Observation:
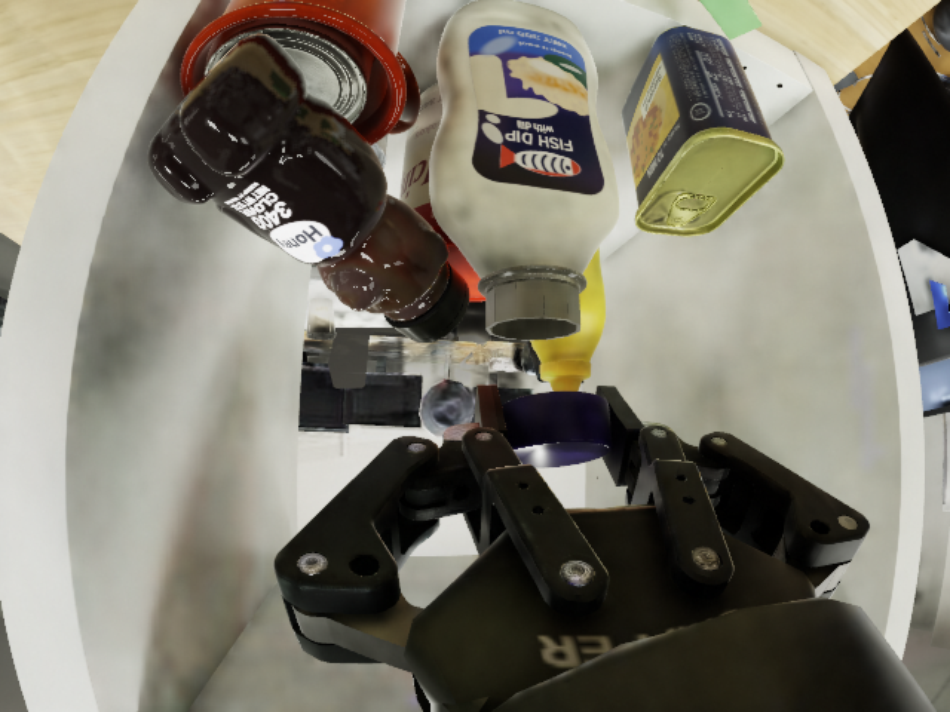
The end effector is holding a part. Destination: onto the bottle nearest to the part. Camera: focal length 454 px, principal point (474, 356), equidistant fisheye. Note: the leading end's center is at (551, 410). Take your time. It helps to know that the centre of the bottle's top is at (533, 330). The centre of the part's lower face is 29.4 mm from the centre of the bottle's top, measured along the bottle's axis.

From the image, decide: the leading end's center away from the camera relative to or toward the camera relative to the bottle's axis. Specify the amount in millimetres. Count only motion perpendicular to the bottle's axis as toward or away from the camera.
Unclear from this view: probably between 6.0 mm toward and 4.0 mm away. I'd look again from closer, or from another side.

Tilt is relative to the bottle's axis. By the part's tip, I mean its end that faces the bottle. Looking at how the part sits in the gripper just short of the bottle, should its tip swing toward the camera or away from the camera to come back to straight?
Its tip should swing 15° toward the camera.

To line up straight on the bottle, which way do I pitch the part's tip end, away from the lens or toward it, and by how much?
Toward the lens, 15°

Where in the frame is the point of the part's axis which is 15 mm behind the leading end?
(553, 451)

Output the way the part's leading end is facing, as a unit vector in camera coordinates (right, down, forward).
[0.00, -0.90, 0.44]

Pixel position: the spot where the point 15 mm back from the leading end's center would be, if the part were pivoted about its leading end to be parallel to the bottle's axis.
(551, 452)

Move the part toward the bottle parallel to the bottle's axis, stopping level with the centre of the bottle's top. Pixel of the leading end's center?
(549, 329)

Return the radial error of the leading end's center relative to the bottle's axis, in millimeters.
5.9 mm
